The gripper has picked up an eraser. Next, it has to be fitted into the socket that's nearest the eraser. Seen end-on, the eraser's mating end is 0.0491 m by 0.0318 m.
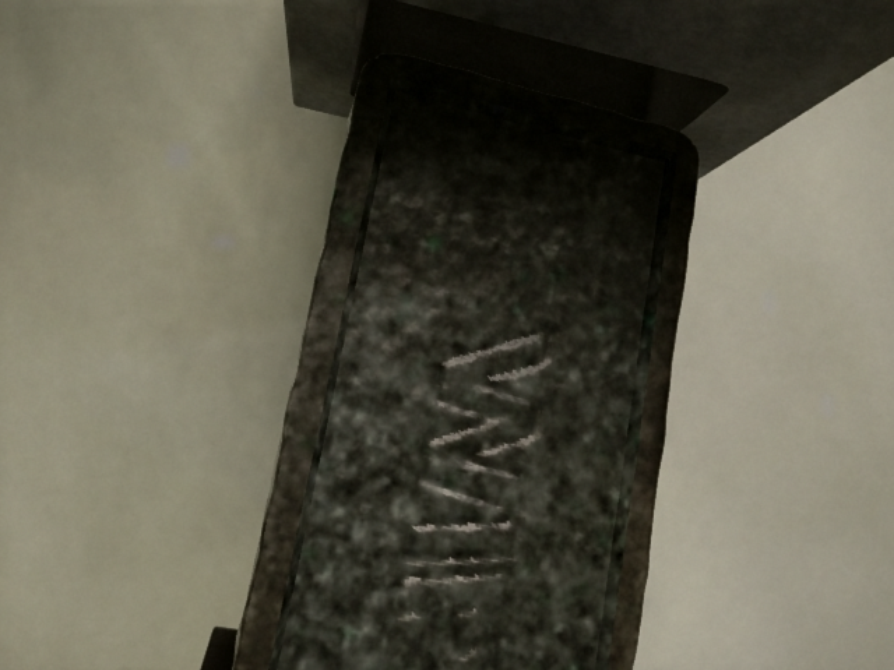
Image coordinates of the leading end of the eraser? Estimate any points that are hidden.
x=510, y=131
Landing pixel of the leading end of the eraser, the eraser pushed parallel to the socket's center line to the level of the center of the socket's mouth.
x=515, y=105
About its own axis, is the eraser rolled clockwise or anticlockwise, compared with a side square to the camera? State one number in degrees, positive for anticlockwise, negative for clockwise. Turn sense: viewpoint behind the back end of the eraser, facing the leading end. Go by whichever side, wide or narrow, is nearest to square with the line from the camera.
-12
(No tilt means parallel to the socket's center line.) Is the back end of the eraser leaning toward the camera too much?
Yes
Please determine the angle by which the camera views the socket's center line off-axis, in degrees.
65
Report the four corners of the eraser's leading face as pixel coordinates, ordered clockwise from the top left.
x=378, y=40, x=697, y=128, x=607, y=197, x=355, y=133
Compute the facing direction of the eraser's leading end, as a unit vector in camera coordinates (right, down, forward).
[0.17, -0.97, 0.17]
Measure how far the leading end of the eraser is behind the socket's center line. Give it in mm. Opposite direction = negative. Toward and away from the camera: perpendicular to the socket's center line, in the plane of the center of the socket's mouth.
+5
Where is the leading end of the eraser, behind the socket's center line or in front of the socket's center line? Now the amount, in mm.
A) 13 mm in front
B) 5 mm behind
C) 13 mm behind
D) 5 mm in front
B
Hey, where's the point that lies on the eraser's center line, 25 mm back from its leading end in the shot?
x=483, y=287
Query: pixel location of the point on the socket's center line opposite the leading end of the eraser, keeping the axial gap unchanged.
x=516, y=118
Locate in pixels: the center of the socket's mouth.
x=521, y=92
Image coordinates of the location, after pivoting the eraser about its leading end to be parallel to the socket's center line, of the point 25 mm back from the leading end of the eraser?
x=482, y=289
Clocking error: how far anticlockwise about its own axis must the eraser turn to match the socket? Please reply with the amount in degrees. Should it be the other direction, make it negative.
+3
